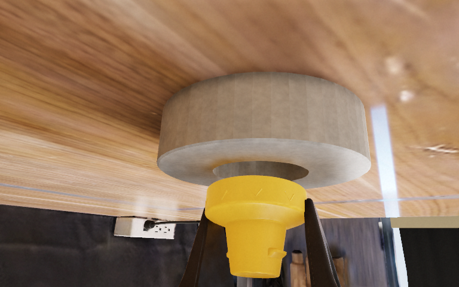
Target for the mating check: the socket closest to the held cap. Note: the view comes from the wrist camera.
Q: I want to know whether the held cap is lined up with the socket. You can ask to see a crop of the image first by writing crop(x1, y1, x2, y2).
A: crop(150, 97, 340, 287)
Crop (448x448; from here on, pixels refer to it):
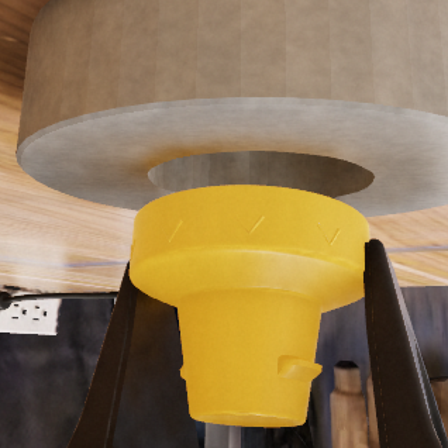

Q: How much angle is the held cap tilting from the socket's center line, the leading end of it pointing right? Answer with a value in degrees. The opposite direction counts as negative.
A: 0

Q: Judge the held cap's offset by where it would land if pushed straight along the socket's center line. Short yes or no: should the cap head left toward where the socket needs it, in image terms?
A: No

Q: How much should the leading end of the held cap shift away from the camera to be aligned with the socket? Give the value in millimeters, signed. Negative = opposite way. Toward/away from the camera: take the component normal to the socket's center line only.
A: 11

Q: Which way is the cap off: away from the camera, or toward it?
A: toward

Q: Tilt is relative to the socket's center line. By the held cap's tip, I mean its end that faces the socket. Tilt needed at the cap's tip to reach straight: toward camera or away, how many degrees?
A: Toward, 10°

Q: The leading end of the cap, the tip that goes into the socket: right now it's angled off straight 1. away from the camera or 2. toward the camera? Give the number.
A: 1

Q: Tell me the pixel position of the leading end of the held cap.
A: [249, 230]

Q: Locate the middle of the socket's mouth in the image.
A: [259, 180]

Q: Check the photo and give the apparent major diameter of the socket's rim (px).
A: 226 px

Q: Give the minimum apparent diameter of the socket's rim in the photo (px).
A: 52 px

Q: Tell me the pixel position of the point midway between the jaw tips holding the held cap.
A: [262, 260]

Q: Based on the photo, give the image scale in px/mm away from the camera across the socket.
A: 1.2

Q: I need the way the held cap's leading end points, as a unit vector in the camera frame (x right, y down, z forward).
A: [0.06, -0.87, 0.48]

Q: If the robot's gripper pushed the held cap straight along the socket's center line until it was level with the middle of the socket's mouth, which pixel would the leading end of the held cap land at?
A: [250, 166]
